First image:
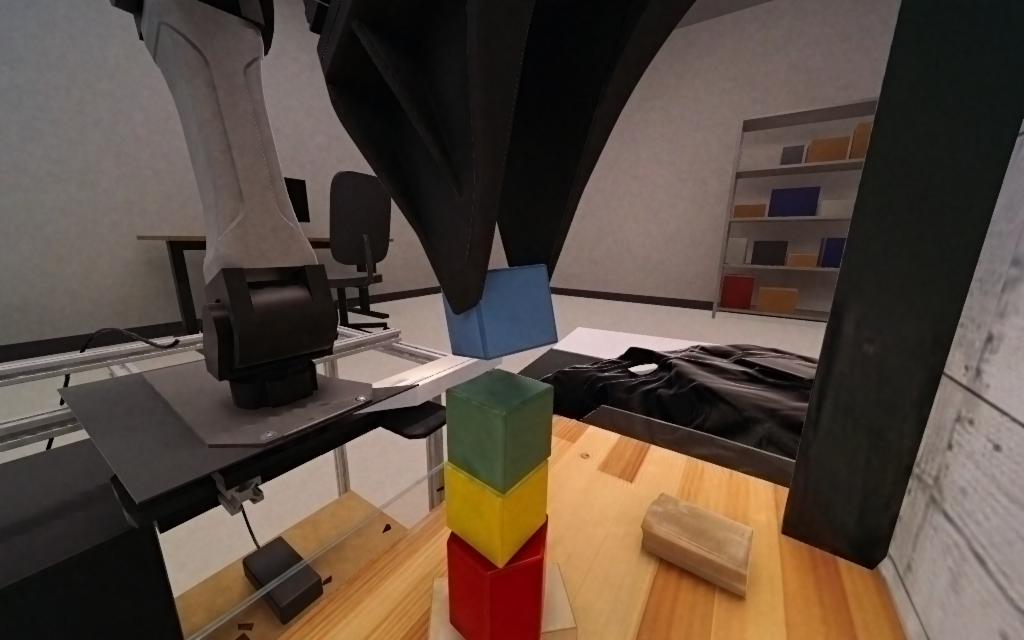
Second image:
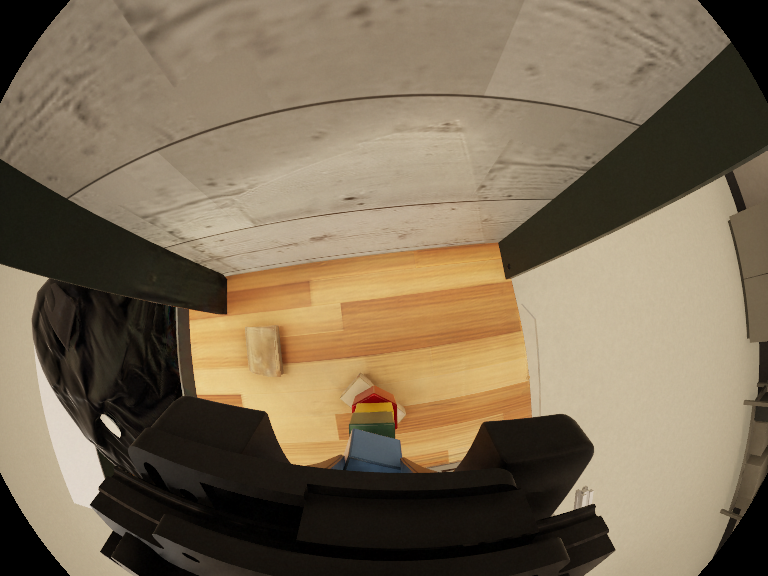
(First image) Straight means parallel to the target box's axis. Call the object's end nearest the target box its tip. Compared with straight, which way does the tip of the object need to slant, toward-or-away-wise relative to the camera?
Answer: Away from the camera
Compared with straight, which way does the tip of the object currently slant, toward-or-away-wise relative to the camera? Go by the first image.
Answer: Toward the camera
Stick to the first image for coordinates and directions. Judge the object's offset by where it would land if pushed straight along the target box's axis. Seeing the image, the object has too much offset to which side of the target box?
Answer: The right
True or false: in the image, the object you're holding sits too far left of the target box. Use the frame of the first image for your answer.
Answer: False
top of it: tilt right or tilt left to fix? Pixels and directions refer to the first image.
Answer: right
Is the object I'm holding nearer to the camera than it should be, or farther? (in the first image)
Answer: It's farther than it should be.
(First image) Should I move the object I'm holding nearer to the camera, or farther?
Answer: I should move it nearer.
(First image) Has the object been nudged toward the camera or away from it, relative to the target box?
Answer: Away from it
